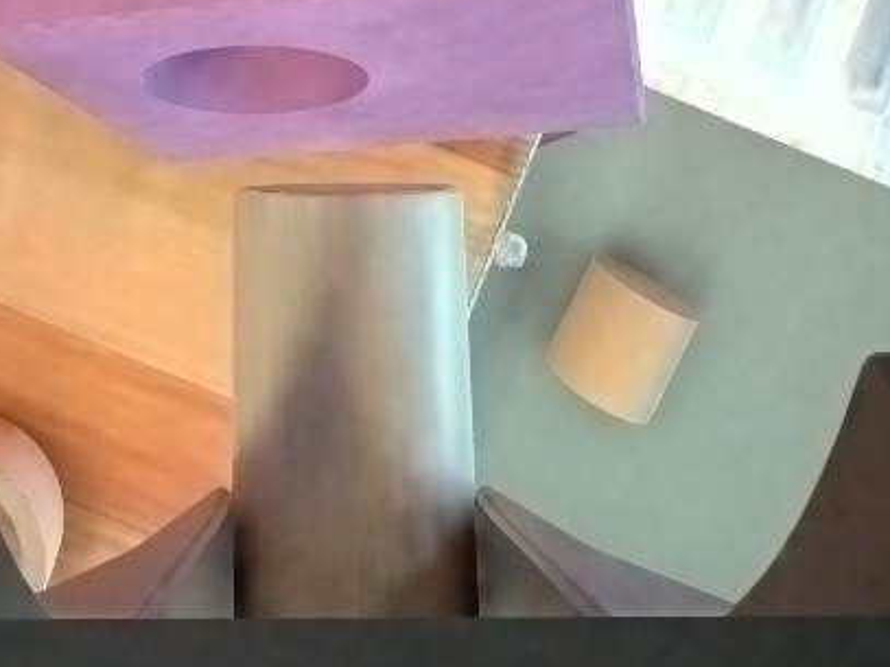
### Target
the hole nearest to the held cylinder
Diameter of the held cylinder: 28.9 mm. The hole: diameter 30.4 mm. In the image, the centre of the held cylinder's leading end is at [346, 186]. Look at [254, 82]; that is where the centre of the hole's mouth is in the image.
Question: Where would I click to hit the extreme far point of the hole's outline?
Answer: [258, 113]
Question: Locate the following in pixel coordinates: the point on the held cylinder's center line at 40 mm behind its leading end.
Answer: [354, 539]
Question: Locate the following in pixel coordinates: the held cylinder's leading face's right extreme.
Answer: [460, 185]
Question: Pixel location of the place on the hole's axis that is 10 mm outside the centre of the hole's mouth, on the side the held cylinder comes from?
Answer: [254, 158]
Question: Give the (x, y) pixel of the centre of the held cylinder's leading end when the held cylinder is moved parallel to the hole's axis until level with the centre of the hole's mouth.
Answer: [343, 79]
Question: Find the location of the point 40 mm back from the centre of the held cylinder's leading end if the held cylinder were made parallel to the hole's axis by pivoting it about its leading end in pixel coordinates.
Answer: [358, 556]
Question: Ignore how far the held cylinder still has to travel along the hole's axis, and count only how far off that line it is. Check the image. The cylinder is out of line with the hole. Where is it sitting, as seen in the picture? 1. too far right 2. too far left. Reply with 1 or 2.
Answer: 1
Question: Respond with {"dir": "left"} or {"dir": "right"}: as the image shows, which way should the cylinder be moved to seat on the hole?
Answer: {"dir": "left"}
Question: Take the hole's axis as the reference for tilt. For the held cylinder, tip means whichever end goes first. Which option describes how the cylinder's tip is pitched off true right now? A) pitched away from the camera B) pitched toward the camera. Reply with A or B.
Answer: B
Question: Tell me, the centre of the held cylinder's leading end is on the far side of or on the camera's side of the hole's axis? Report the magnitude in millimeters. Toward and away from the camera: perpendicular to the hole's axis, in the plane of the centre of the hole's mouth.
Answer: camera's side, 1 mm
